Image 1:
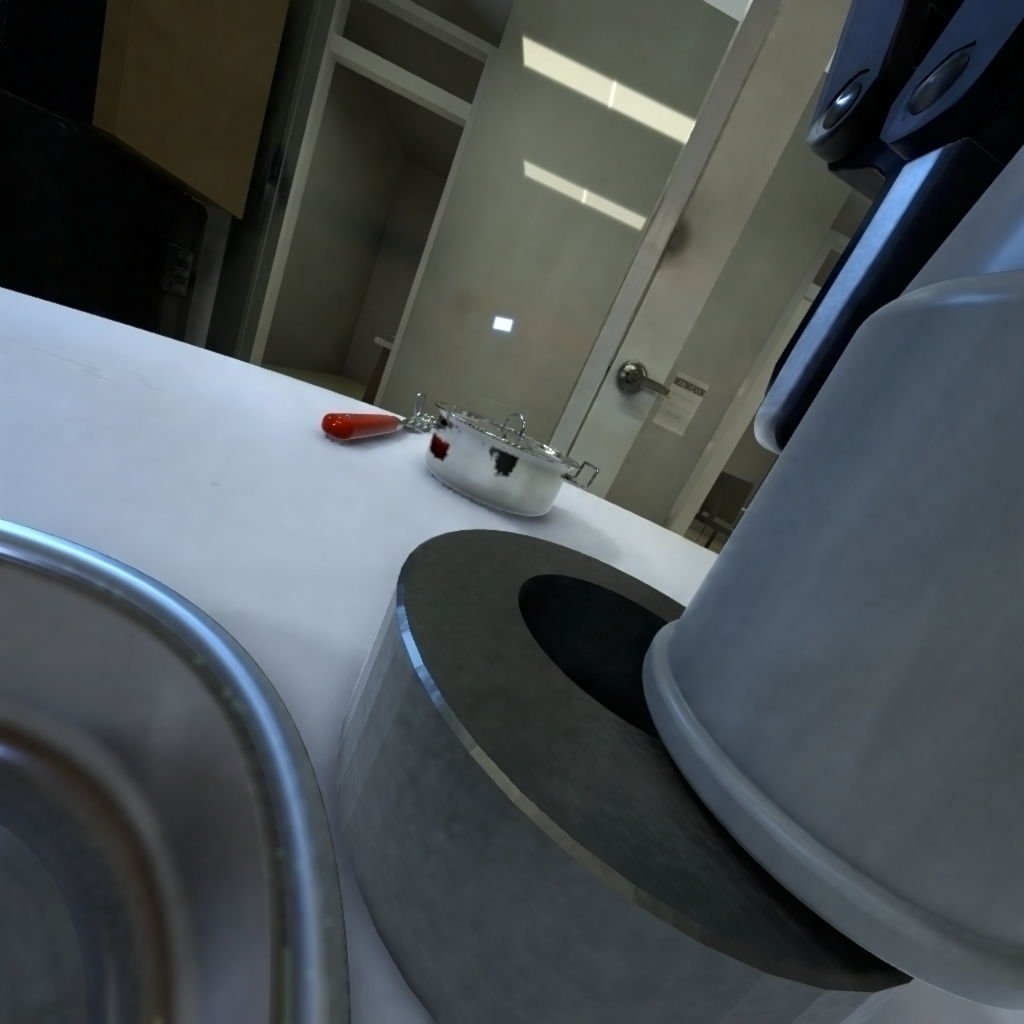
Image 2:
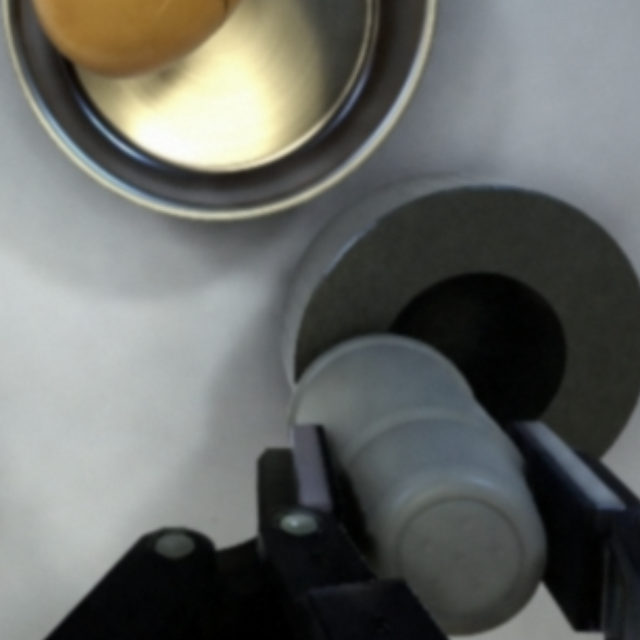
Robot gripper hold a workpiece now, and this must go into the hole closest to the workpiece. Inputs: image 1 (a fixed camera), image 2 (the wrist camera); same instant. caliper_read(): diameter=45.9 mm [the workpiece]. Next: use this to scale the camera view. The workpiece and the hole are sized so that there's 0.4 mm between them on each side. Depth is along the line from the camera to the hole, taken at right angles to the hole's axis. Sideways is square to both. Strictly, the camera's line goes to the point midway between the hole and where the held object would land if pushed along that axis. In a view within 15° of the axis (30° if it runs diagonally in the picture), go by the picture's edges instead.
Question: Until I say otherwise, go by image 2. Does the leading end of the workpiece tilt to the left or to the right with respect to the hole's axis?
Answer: right
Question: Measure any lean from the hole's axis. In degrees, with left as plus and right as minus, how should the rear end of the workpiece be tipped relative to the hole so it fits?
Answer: -4°
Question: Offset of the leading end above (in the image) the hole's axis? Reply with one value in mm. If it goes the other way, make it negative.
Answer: -14
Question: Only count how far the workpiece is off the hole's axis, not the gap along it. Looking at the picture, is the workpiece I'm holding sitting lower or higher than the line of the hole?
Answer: lower
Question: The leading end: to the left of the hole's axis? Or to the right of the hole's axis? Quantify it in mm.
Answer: left, 24 mm
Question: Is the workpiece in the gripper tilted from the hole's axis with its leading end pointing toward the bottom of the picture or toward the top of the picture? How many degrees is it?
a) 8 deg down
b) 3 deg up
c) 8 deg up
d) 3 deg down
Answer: a
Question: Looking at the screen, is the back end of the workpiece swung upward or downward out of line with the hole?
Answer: upward
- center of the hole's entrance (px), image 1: (631, 644)
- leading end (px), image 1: (802, 755)
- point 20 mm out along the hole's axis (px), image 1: (686, 553)
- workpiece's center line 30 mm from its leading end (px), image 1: (950, 569)
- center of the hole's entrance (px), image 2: (472, 363)
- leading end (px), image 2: (379, 424)
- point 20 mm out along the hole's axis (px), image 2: (505, 394)
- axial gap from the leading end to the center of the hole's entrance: 5 mm
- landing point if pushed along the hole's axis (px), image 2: (375, 416)
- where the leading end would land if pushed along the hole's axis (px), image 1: (782, 780)
